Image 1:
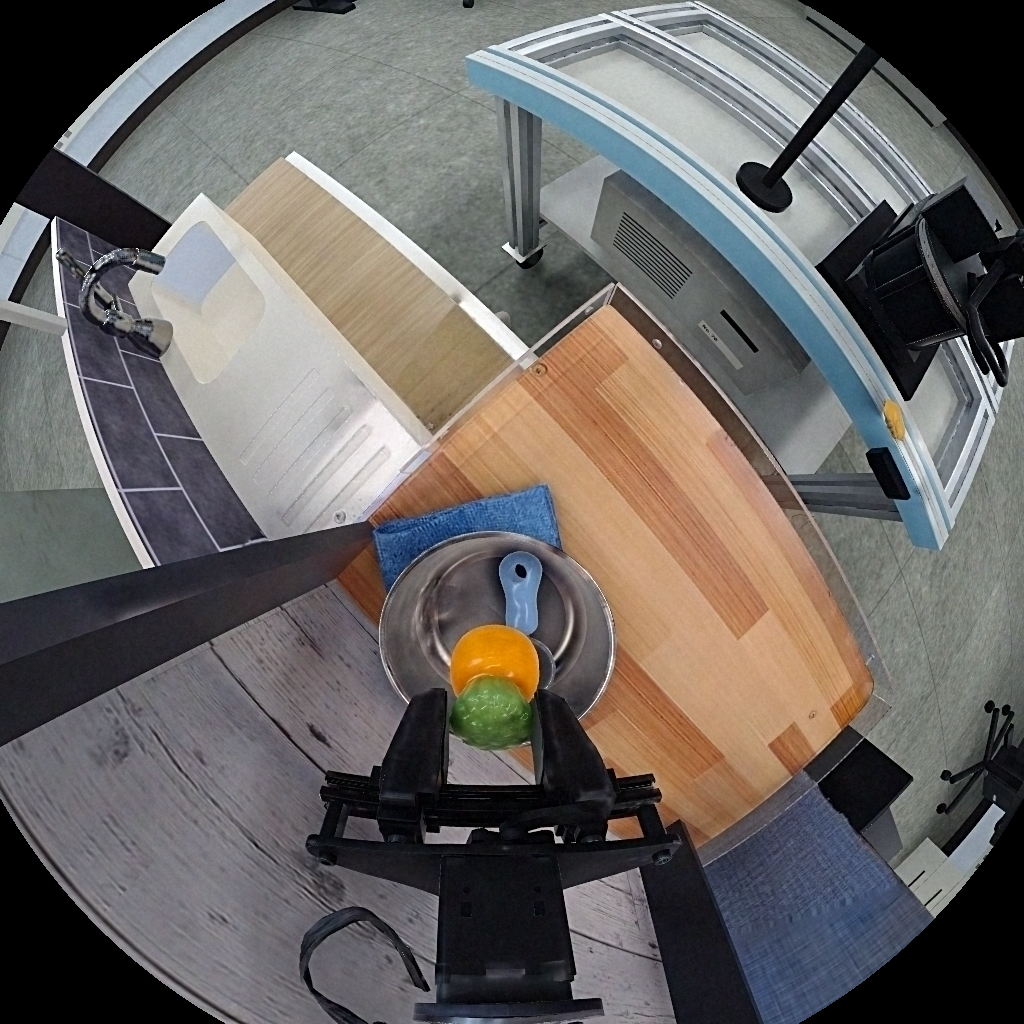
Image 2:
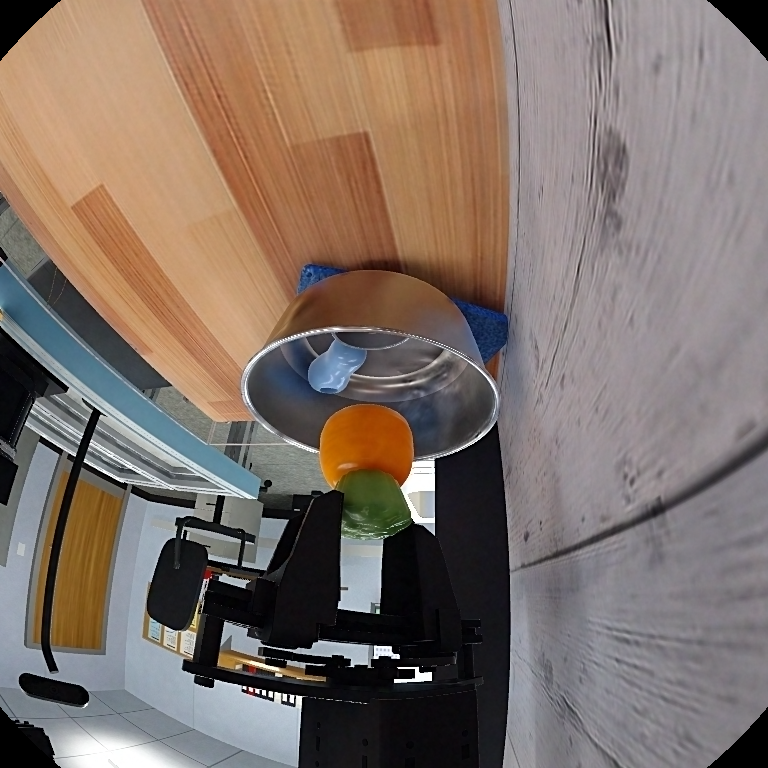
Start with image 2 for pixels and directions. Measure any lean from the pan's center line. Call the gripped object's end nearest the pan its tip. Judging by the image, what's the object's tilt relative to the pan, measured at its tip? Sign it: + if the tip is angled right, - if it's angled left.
-2.9°
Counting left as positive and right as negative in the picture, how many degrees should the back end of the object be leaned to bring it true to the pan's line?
2.9°
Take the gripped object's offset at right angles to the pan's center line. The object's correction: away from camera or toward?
Toward the camera.
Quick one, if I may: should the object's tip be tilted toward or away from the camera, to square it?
Toward
